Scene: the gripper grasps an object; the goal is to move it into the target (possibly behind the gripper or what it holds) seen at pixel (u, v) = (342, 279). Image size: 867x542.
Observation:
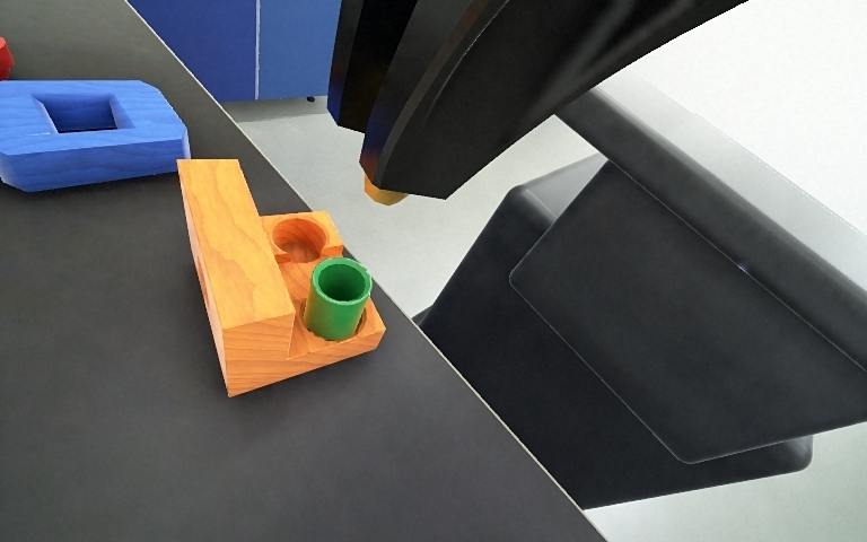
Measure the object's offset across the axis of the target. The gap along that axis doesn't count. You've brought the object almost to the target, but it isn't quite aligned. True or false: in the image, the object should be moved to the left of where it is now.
True

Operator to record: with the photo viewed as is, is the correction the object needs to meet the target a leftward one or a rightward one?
Leftward

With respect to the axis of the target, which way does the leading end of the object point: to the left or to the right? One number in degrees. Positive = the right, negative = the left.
-7.5

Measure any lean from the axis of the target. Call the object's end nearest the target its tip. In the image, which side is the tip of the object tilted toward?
Left
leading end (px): (380, 193)
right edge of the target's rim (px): (368, 286)
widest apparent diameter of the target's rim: 52 px
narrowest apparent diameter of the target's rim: 40 px
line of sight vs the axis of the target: 38.8 deg
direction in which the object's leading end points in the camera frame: [-0.48, 0.63, 0.62]
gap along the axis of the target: 34.8 mm
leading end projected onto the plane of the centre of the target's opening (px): (351, 282)
